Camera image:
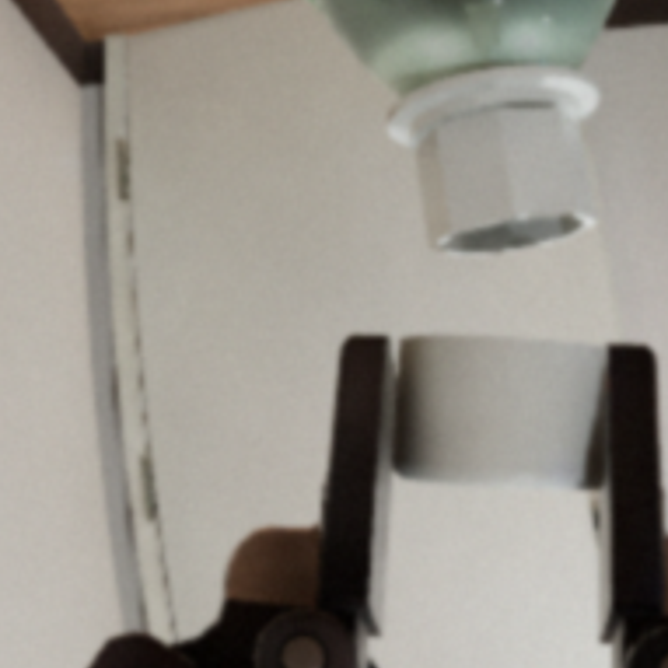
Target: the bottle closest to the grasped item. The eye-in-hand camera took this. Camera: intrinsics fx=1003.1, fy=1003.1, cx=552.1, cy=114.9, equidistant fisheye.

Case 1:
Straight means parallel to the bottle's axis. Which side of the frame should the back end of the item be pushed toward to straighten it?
Right

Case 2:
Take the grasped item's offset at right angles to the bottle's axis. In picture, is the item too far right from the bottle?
No
